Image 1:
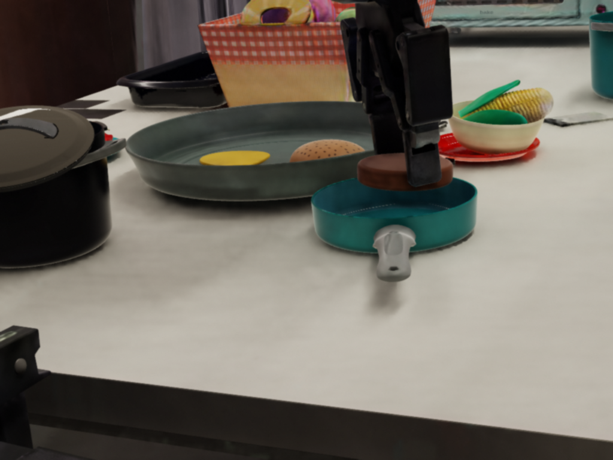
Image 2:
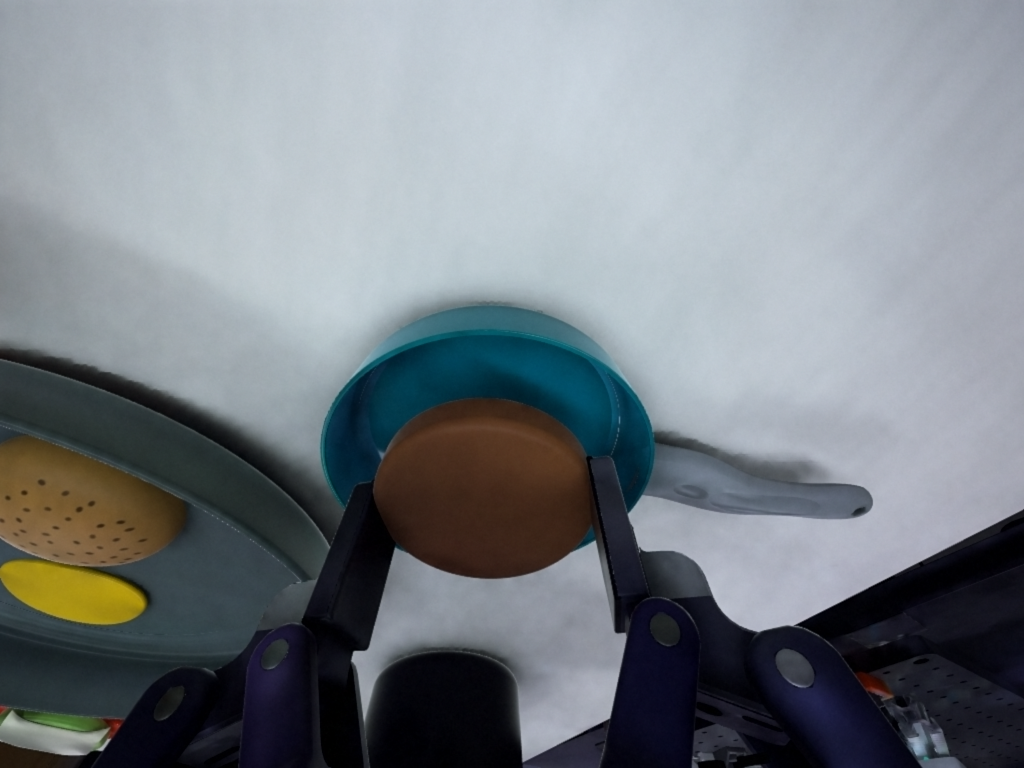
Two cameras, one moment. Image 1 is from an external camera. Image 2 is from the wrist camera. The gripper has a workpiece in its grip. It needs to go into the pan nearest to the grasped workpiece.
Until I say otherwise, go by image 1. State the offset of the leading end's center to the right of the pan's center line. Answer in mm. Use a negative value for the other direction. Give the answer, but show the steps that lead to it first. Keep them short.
Leading end at x=404, y=181, pan at x=393, y=194
Gap along the axis ≈ 8.5 mm
Pushed straight in, it lands at x=405, y=193
Its miss has a component of 11.6 px to the right
Scale that way ≈ 1.47 px/mm
Offset = 11.6 / 1.47 = 7.9 mm
Answer: +7.9

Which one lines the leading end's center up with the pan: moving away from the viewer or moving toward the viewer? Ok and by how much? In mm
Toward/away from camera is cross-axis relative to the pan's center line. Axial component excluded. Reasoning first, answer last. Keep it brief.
Image 1: leading end at x=404, y=181, pan at x=393, y=194
Image 2: leading end at x=487, y=480, pan at x=490, y=477
Let g be the gap along the axis, d the offset away from image 1's camera, and s the offset to the right in image 1
s ≈ 7.9 mm
In image 1 it looks 8.6 mm out along the axis: 0.96 g + 0.27 d = 8.6
In image 2 it looks -0.9 mm across the axis (right is positive): -0.99 d + 0.11 s = -0.9
Solving: g = 8.5 mm, d = 1.8 mm
Answer: 1.8 mm toward

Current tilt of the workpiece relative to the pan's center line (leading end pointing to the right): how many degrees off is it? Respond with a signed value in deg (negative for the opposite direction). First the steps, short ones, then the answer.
Leading end at x=404, y=181
10 mm back along its center line: x=404, y=166
If it were straight, that would be at x=404, y=166
The difference has a component of 0.9 px to the right
At about 1.47 px/mm, that's 0.9 / 1.47 = 0.6 mm
Its back end leans asin(0.6 / 10) = 3° that way, so its leading end points to the left
Answer: -3

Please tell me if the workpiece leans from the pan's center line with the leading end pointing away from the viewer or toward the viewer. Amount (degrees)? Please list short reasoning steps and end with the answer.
If it were straight, the workpiece would be seen about 75° from end-on
It's seen about 77° from end-on
Its back end leans 77 - 75 = 2° away from the viewer, so its leading end points toward the viewer
Answer: 2° toward
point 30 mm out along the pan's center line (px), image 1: x=391, y=151
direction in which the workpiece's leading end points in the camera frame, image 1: [0.01, 0.96, 0.26]
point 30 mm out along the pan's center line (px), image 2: x=487, y=559
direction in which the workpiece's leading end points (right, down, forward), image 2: [0.00, -0.50, 0.87]
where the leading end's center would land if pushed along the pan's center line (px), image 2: x=488, y=461
